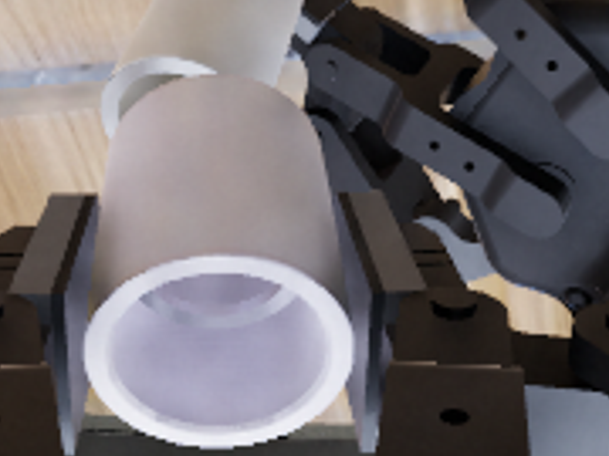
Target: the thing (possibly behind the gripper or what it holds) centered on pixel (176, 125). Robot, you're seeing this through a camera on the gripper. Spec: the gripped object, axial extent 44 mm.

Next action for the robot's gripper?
Tilt the gripped object's tail end 12° to the left and 12° further from the camera, pivoting on its leading end. Move the gripped object 8.3 mm to the left and 3.1 mm further from the camera. Then push it straight on.
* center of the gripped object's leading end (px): (214, 166)
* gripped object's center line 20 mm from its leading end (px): (216, 244)
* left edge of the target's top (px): (100, 94)
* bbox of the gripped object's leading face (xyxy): [107, 72, 321, 250]
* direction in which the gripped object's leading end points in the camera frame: [0.02, -0.45, 0.89]
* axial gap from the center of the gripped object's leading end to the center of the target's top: 9.1 mm
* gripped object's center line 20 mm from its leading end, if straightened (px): (181, 254)
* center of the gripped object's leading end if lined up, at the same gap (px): (161, 159)
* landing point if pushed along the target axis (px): (228, 130)
